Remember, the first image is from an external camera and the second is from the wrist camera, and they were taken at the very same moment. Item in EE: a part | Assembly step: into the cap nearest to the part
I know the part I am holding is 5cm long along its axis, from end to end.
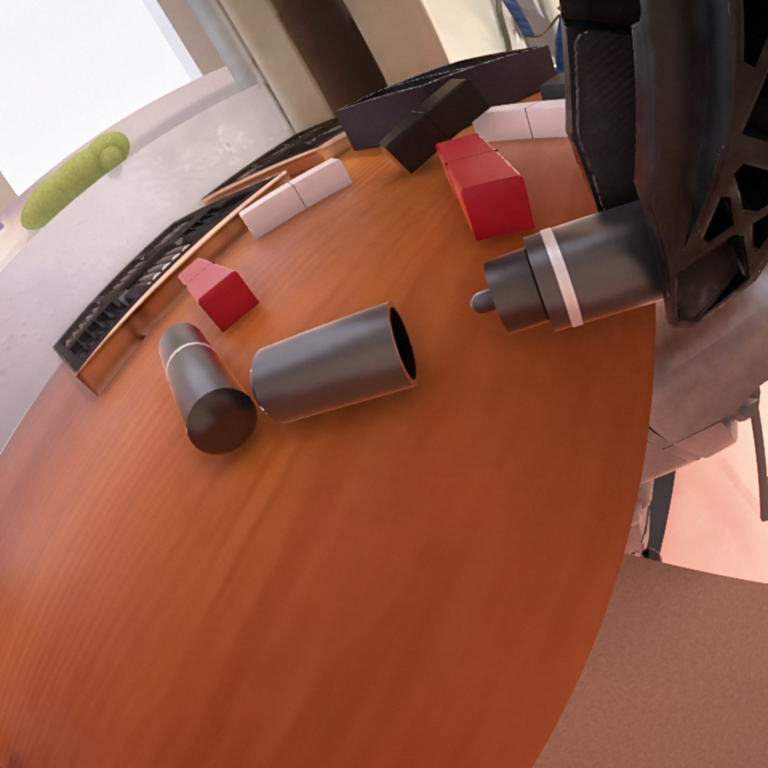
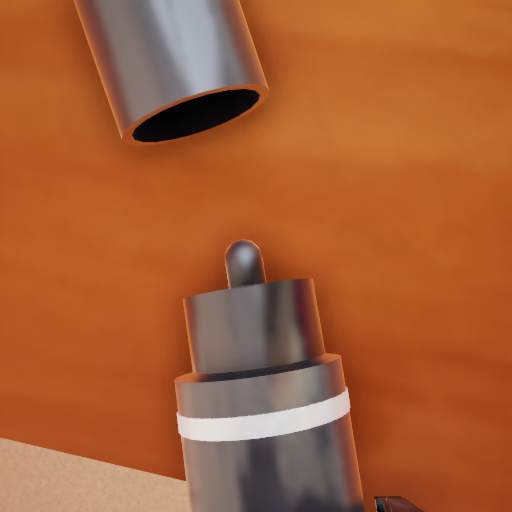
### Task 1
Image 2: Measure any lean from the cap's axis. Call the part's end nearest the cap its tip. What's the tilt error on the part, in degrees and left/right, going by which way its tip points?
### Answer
11° right
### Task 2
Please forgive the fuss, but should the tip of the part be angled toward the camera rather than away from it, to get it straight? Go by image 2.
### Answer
Yes
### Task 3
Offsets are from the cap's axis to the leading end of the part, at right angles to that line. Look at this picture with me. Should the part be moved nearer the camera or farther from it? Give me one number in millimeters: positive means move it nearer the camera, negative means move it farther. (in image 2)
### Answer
-3.8 mm
